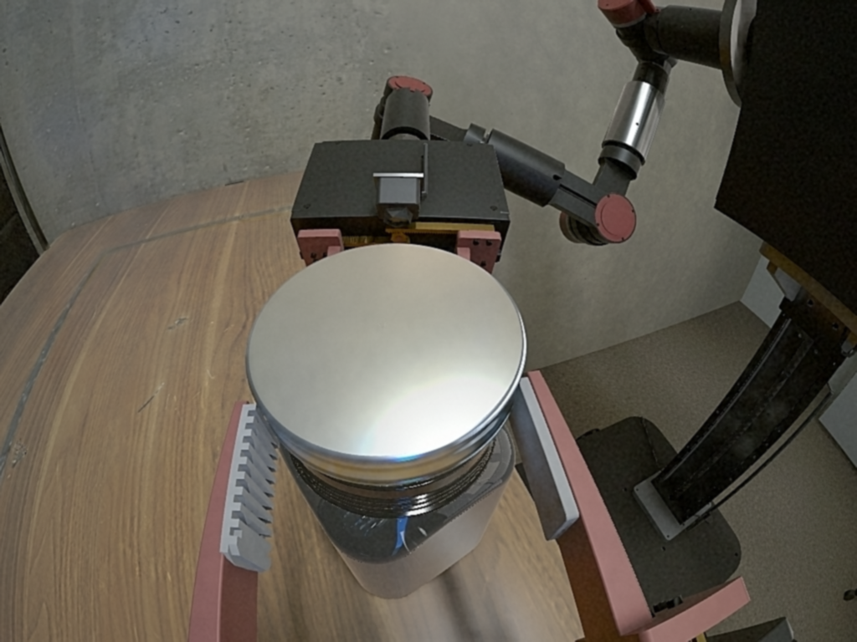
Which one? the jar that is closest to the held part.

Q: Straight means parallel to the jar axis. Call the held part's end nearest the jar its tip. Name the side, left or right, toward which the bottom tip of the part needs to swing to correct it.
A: left

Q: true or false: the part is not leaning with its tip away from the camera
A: false

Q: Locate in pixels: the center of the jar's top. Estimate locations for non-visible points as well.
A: (388, 388)

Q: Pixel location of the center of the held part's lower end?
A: (387, 360)

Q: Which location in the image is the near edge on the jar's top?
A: (396, 491)

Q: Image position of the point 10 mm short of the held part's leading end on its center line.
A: (384, 339)

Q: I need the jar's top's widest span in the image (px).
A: 220

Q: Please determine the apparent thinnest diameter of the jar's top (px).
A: 171

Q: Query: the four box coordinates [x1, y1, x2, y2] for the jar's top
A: [280, 318, 499, 490]

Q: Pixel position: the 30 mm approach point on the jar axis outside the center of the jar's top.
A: (384, 320)

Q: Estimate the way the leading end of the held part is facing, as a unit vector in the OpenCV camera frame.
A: [0.00, 0.69, 0.73]

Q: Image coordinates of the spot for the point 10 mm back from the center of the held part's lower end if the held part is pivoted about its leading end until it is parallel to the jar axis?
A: (386, 336)

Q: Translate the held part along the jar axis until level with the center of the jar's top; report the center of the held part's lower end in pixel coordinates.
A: (389, 388)
